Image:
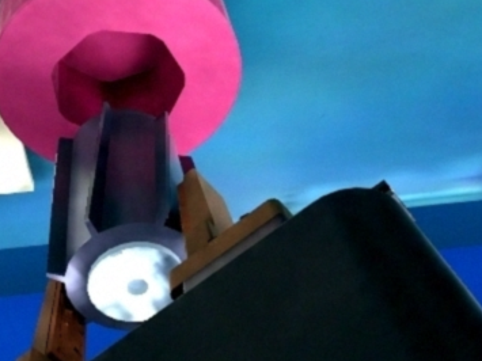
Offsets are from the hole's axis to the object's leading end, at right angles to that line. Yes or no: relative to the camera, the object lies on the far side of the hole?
Yes
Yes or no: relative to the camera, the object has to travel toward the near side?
Yes
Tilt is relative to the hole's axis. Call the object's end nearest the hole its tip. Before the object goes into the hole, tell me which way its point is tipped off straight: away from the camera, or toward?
Away
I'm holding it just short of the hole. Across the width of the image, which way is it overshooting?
To the left.
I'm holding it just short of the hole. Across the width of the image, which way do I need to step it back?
To the right.
